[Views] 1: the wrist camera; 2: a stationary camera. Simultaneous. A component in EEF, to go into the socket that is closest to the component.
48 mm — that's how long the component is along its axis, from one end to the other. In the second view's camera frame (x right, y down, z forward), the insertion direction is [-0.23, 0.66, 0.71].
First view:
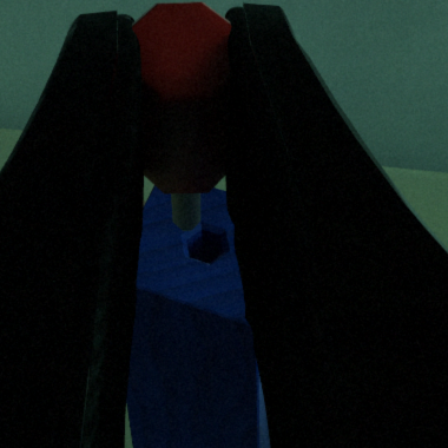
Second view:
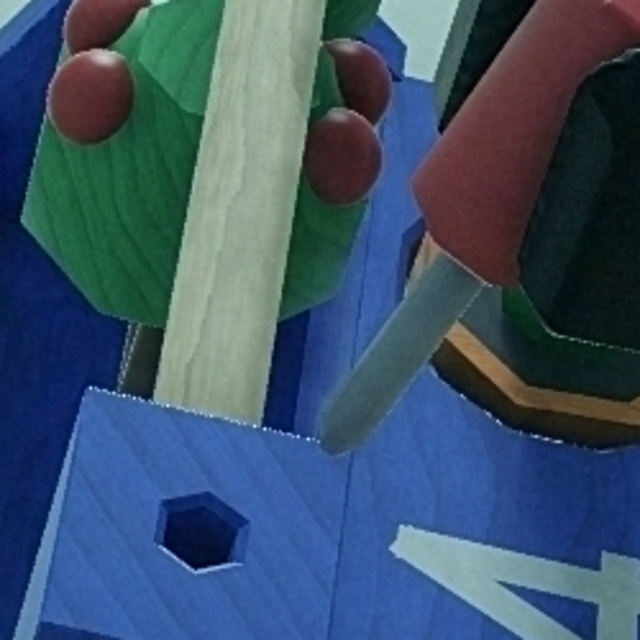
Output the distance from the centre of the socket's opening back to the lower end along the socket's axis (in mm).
13.0 mm

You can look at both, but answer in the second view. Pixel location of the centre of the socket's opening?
(201,531)

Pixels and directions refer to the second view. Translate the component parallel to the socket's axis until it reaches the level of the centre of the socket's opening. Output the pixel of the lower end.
(290,551)

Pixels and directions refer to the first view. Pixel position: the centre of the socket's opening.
(205,242)

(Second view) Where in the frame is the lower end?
(329,447)

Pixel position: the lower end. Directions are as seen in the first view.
(186,224)

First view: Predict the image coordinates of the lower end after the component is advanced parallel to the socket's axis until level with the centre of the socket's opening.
(190,279)

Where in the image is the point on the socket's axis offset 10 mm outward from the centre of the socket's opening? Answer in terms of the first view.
(203,200)

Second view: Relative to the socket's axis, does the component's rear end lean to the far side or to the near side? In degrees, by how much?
Far side, 9 degrees

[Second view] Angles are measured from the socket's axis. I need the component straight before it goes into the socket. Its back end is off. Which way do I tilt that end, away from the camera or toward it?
Toward the camera.

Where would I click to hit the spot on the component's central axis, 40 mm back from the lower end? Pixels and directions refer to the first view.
(182,83)

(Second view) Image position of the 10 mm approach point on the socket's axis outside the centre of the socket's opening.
(229,451)

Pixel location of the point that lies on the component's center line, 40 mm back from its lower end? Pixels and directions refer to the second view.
(605,73)

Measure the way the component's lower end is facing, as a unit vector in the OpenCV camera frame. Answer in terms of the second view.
[-0.47, 0.67, 0.58]

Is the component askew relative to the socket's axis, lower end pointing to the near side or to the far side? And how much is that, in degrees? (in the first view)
Far side, 16 degrees
